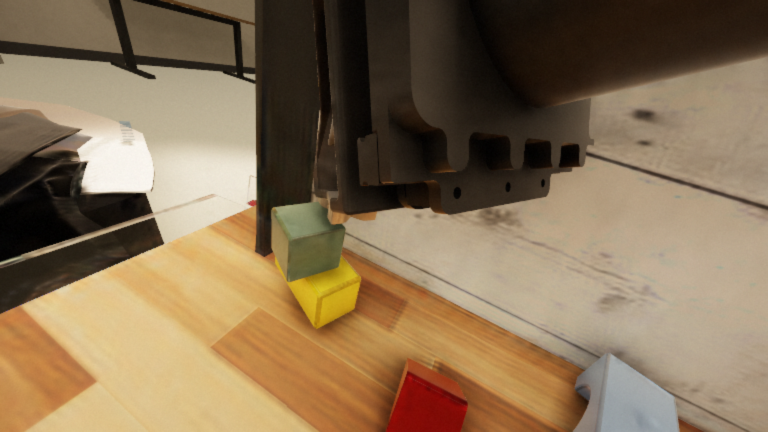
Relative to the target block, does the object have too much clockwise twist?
Yes.
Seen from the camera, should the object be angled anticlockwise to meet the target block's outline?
Yes
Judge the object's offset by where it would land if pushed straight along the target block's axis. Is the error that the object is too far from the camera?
Yes
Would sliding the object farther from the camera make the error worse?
Yes
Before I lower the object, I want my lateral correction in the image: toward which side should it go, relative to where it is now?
The left.
